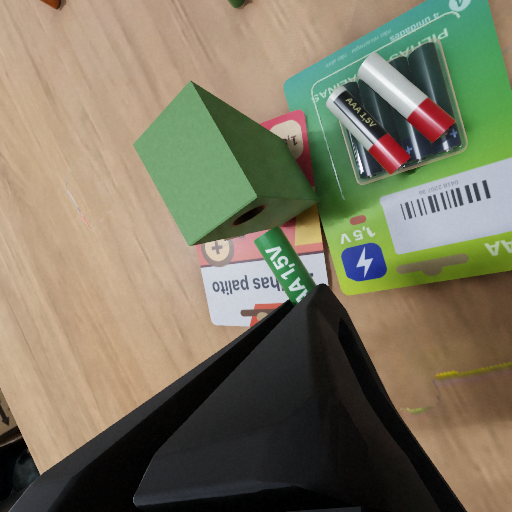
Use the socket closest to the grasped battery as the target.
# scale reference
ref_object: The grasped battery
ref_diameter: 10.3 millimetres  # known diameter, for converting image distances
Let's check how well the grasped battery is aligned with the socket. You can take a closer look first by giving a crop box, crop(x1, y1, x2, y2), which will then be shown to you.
crop(200, 170, 340, 310)
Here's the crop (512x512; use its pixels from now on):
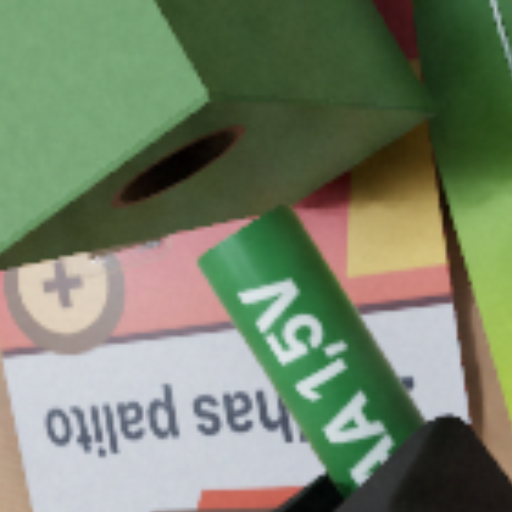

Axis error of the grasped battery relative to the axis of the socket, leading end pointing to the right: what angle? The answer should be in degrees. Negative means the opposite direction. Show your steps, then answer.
Leading end at (240,229)
20 mm back along its center line: (356,414)
If it were straight, that would be at (349,420)
The difference has a component of 9.0 px to the right
At about 10.99 px/mm, that's 9.0 / 10.99 = 0.8 mm
Its rear end leans asin(0.8 / 20) = 2° that way, so its leading end points to the left
Answer: -2

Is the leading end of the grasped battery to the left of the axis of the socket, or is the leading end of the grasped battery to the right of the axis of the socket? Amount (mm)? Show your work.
Leading end at (240,229), socket at (178,167)
Gap along the axis ≈ 7.8 mm
Pushed straight in, it lands at (198,157)
Its miss has a component of 23.0 px to the right
Scale that way ≈ 10.86 px/mm
Offset = 23.0 / 10.86 = 2.1 mm
Answer: Right, 2.1 mm

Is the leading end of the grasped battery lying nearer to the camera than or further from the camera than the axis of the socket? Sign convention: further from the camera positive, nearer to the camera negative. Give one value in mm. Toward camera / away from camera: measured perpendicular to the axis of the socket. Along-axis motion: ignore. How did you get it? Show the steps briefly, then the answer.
Leading end at (240,229), socket at (178,167)
Gap along the axis ≈ 7.8 mm
Pushed straight in, it lands at (198,157)
Its miss has a component of 0.9 px further from the camera
Scale that way ≈ 2.21 px/mm
Offset = 0.9 / 2.21 = 0.4 mm
Answer: +0.4

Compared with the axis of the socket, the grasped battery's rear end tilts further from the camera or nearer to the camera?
Further
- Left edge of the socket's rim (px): (120,201)
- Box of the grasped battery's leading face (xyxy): [193, 199, 287, 259]
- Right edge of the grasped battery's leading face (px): (288,199)
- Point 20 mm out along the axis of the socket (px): (286,356)
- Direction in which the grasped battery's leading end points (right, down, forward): [-0.53, -0.85, -0.01]
